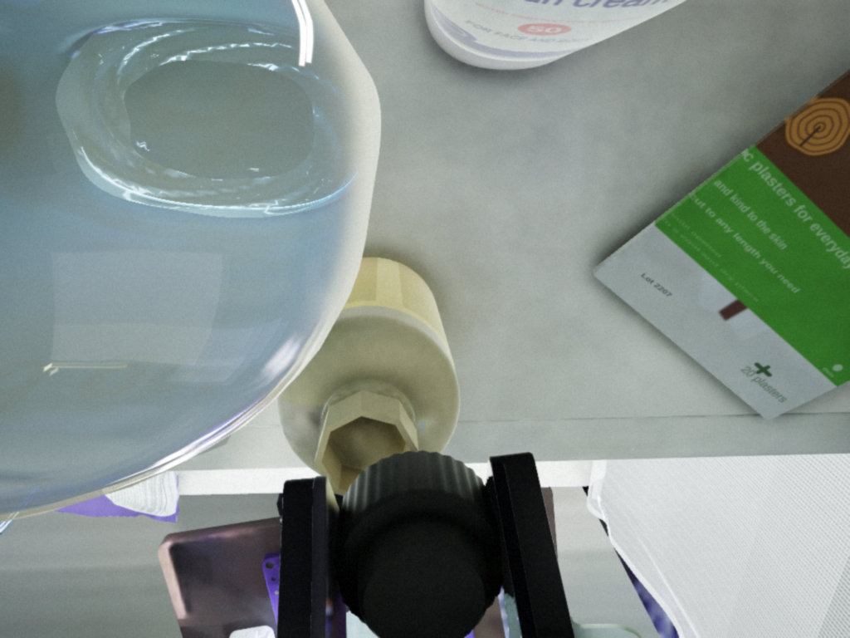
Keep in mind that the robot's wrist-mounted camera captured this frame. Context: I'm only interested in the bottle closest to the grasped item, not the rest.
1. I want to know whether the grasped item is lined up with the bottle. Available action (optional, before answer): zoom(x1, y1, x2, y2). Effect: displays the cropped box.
zoom(250, 258, 630, 638)
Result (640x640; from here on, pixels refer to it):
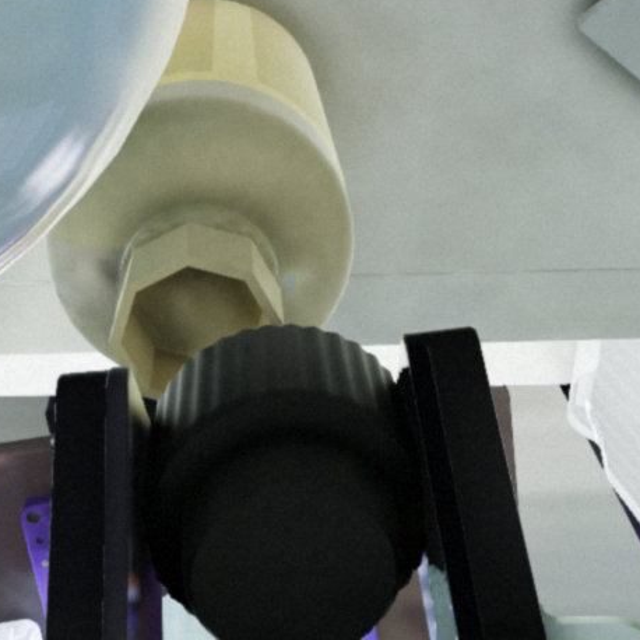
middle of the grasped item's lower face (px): (281, 442)
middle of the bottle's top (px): (196, 335)
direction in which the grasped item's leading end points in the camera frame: [-0.06, -0.26, 0.96]
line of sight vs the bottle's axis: 29 degrees
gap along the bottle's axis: 26.6 mm
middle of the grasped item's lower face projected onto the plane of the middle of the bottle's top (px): (271, 317)
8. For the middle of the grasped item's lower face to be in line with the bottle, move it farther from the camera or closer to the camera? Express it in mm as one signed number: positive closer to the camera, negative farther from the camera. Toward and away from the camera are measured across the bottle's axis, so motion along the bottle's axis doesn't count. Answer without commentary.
-2.3
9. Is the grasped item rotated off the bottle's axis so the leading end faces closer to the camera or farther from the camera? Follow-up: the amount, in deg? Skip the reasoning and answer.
farther, 2 degrees
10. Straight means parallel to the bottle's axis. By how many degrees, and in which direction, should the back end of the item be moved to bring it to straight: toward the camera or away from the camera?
2°, away from the camera
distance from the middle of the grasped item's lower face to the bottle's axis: 9.8 mm
